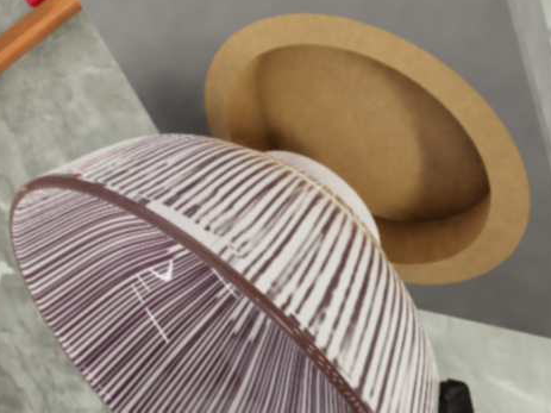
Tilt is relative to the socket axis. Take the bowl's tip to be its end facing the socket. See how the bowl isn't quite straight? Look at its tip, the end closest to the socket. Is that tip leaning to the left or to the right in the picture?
Right
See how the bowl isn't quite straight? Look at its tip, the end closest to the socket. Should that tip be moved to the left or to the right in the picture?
Left
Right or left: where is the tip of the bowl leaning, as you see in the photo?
right
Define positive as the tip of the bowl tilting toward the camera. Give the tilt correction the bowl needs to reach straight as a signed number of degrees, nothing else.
5
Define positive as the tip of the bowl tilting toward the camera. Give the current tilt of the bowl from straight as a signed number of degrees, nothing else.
-5
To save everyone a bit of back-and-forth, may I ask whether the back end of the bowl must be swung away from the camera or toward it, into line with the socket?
Away
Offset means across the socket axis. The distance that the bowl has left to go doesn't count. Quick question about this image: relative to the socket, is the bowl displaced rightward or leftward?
It's displaced leftward.
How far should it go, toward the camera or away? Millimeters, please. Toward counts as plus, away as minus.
+27.3 mm
